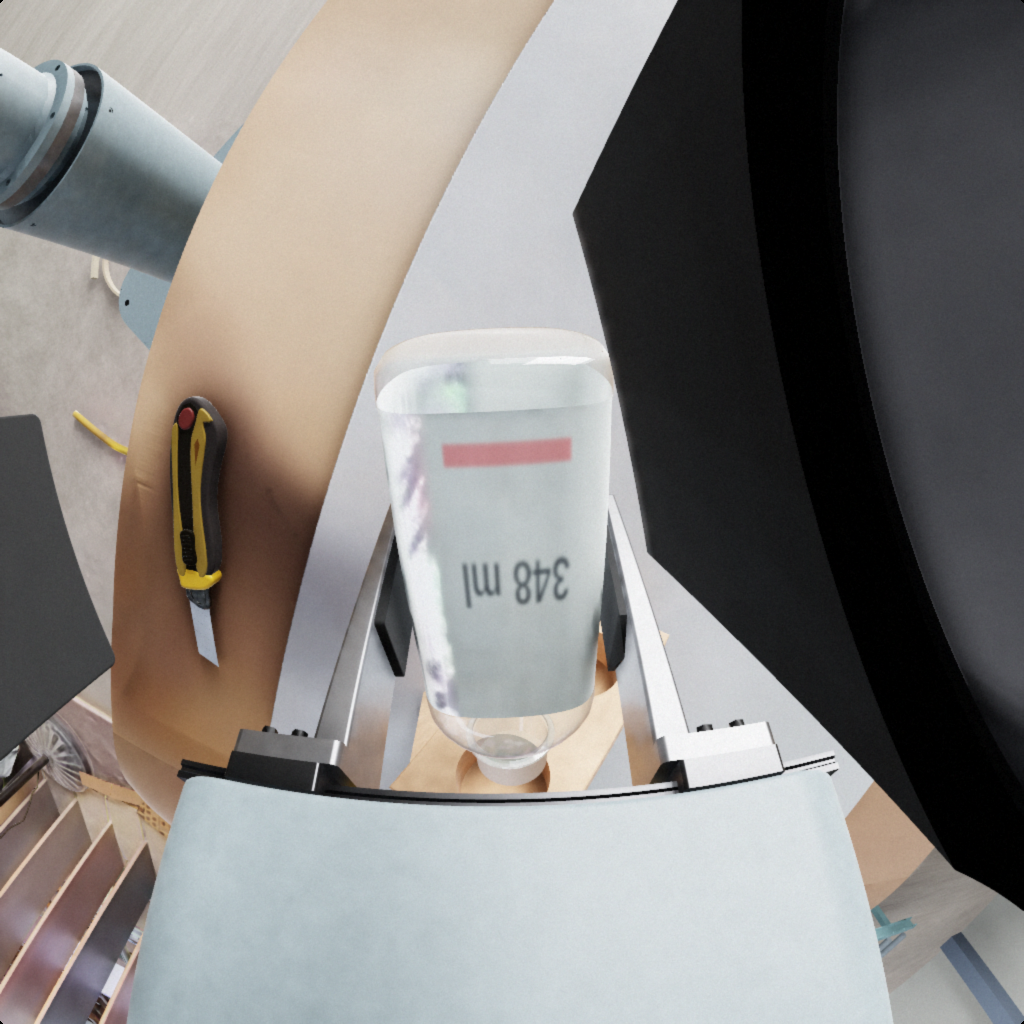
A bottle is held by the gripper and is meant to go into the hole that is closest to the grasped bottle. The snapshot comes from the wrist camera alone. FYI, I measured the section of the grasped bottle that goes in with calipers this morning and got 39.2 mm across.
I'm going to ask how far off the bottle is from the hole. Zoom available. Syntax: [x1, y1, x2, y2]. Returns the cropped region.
[320, 450, 700, 830]
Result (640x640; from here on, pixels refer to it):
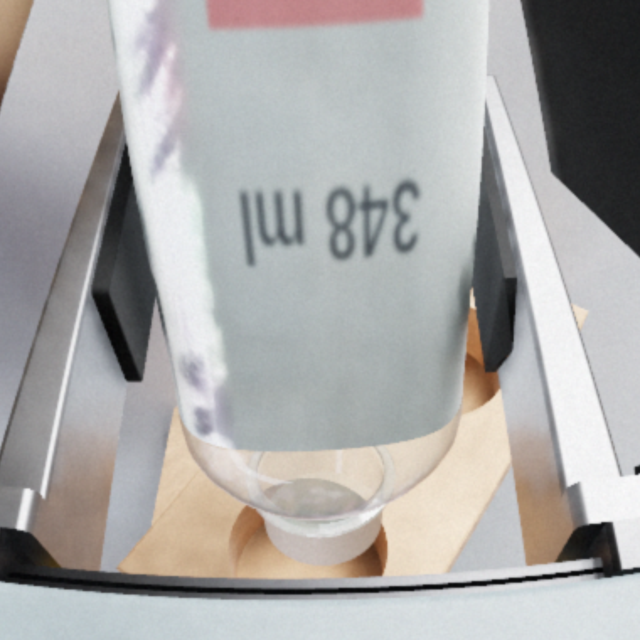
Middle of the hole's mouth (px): (307,548)
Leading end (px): (323,517)
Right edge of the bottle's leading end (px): (381,513)
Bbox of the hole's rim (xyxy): [228, 478, 387, 622]
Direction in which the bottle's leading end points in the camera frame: [0.03, 0.88, 0.47]
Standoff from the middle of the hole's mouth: 5.7 mm
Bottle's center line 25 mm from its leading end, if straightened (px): (322,485)
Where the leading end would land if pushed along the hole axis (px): (323,523)

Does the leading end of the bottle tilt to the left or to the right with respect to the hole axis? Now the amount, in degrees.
1 deg right

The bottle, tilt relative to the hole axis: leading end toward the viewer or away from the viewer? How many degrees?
14 deg toward

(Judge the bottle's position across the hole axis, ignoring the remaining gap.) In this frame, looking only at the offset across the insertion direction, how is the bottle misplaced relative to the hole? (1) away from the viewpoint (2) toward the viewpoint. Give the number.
1

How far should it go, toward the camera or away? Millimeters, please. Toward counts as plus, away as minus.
+7.6 mm

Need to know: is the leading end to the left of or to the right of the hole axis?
Right
